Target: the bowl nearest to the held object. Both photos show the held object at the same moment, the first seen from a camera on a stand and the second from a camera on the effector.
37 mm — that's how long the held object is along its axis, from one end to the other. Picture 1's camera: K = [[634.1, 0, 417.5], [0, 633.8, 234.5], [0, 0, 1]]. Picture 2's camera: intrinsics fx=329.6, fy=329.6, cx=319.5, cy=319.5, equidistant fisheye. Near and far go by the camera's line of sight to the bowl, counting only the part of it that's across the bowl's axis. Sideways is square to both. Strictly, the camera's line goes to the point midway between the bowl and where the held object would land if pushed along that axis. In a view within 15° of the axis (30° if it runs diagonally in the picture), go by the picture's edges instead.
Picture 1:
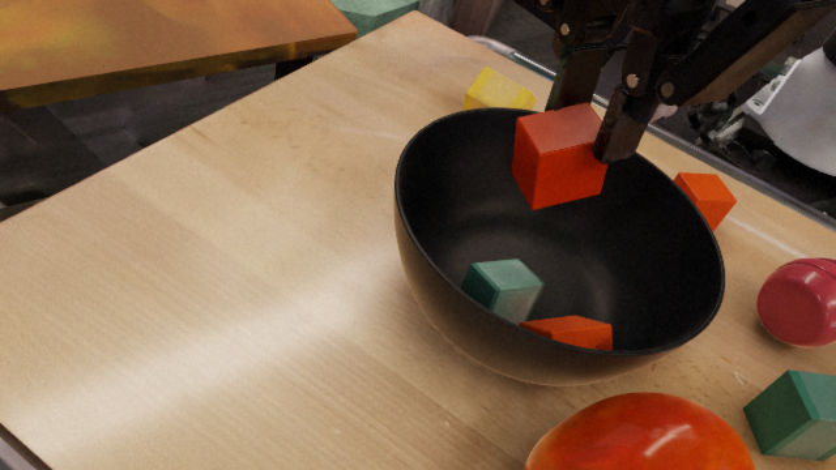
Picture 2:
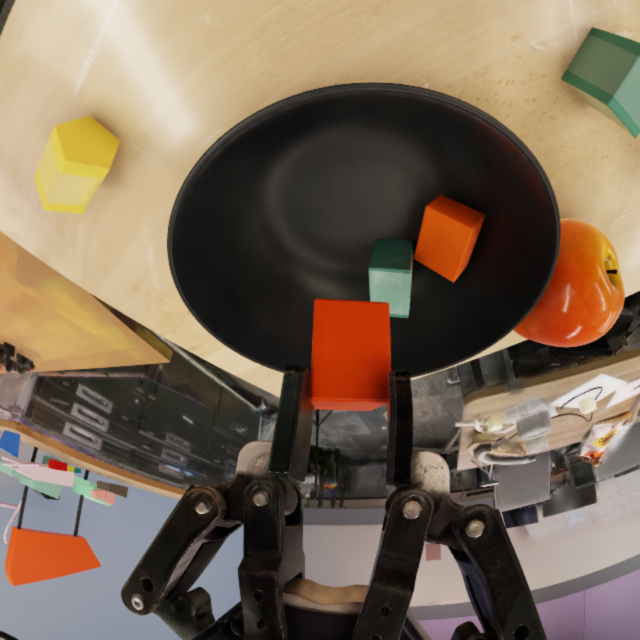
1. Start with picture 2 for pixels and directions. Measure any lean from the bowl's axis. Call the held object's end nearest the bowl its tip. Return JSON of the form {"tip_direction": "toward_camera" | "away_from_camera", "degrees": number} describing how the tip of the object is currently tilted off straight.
{"tip_direction": "toward_camera", "degrees": 16}
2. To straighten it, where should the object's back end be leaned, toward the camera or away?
It should be leaned toward the camera.
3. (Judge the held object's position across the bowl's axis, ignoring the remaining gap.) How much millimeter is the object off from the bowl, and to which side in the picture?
9.6 mm to the left
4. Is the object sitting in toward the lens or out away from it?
out
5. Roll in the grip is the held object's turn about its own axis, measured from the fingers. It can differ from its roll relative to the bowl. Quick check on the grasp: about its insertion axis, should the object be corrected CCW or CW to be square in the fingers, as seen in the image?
CCW
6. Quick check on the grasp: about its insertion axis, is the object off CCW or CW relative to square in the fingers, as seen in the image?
CW
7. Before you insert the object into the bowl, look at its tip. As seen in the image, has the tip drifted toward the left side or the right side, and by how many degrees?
The right side, 3 degrees
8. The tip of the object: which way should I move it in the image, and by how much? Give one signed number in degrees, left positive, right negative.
3°
